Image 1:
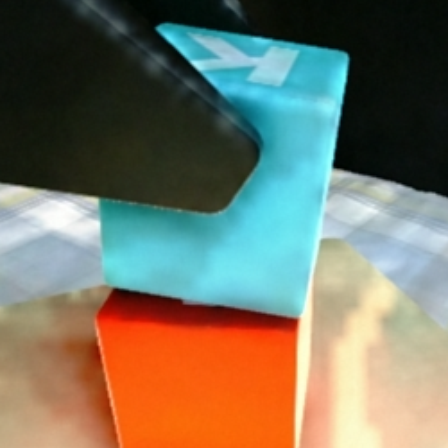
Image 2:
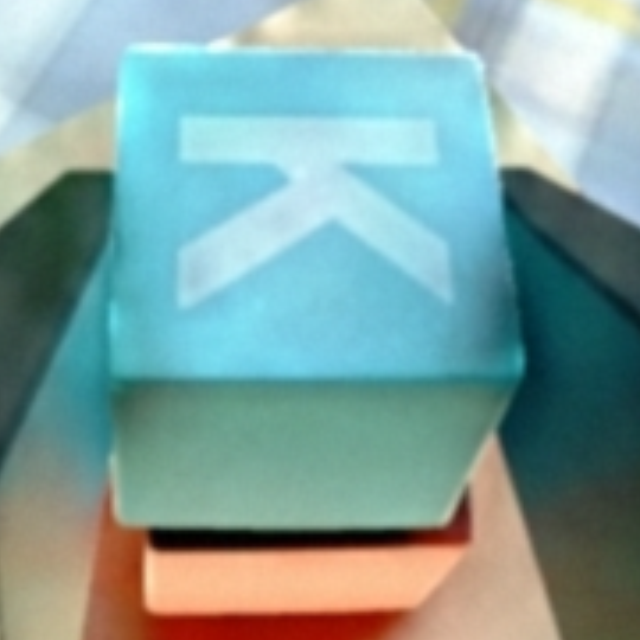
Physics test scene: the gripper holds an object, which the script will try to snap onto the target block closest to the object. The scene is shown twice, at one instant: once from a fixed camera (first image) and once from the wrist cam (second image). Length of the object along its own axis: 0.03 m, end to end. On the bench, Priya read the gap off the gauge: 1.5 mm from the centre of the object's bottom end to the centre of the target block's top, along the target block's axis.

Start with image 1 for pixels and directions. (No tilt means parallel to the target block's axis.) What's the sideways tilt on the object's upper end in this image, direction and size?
Right, 6°
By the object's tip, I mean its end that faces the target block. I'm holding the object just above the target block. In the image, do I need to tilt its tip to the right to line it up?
Yes
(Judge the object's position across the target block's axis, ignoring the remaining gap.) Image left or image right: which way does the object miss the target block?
Image right
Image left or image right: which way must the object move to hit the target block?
Image left
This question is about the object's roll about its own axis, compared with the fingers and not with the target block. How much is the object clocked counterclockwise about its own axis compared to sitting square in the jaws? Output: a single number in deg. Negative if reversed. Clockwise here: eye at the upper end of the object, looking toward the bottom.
-2
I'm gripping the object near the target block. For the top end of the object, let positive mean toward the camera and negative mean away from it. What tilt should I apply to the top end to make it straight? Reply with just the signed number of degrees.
-2
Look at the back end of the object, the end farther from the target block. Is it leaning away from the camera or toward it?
Toward it
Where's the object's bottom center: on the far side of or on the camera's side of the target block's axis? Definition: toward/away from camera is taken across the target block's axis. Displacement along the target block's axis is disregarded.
far side
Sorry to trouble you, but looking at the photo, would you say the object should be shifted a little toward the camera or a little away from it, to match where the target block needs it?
toward
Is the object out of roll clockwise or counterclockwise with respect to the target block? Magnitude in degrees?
1 degree clockwise
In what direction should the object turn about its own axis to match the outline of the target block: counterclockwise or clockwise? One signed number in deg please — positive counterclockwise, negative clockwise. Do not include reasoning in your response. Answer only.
+1
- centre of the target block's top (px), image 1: [215, 270]
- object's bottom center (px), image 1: [224, 254]
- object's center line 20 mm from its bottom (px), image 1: [231, 134]
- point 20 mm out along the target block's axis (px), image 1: [207, 148]
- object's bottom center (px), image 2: [279, 382]
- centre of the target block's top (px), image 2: [307, 396]
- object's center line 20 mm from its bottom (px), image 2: [299, 271]
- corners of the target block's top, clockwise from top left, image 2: [146, 253], [451, 249], [479, 545], [145, 554]
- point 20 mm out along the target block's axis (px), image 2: [332, 312]
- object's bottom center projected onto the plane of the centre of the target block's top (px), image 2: [278, 387]
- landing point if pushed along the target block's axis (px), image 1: [224, 262]
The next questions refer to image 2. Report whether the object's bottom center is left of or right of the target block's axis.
left
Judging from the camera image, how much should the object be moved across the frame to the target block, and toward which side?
2.9 mm toward the right
